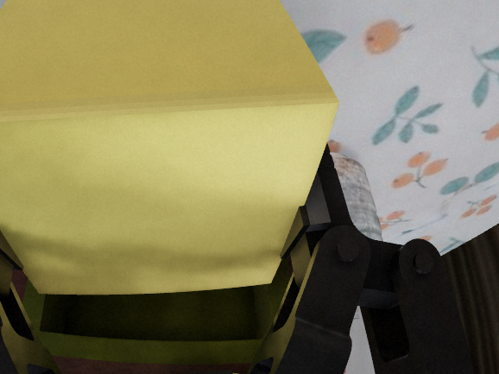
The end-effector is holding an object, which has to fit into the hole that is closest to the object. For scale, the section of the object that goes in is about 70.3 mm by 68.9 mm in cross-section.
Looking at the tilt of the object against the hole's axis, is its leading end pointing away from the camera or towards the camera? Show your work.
If it were straight, the object would be seen about 30° from end-on
It's seen about 36° from end-on
Its rear end leans 36 - 30 = 6° away from the camera, so its leading end points towards the camera
Answer: towards
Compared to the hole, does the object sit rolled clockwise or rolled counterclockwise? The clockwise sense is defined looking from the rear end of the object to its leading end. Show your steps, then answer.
Across its leading end, its midline runs from [52, 205] to [251, 194]
Matched to the hole, that would run from [54, 199] to [253, 200]
So it's rolled about 4° counterclockwise
Answer: counterclockwise
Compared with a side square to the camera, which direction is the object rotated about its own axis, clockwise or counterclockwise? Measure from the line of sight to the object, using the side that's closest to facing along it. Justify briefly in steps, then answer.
Across its leading end, its midline runs from [52, 205] to [251, 194]
Square to the camera, that would run from [52, 210] to [250, 188]
So it's rolled about 4° clockwise
Answer: clockwise
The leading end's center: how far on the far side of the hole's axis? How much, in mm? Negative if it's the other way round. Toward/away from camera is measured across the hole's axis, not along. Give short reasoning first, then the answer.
Leading end at [151, 201], hole at [157, 237]
Gap along the axis ≈ 10.6 mm
Pushed straight in, it lands at [153, 215]
Its miss has a component of 22.9 px away from the camera
Scale that way ≈ 2.47 px/mm
Offset = 22.9 / 2.47 = 9.3 mm
Answer: 9.3
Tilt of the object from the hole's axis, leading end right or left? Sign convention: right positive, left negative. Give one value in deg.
-1
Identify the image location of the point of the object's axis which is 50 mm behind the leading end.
[139, 85]
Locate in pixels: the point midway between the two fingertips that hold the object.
[144, 128]
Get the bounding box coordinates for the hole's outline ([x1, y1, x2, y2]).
[39, 152, 271, 338]
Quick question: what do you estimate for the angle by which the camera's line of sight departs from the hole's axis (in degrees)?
24 degrees
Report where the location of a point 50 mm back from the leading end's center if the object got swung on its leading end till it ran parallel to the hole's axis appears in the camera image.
[137, 100]
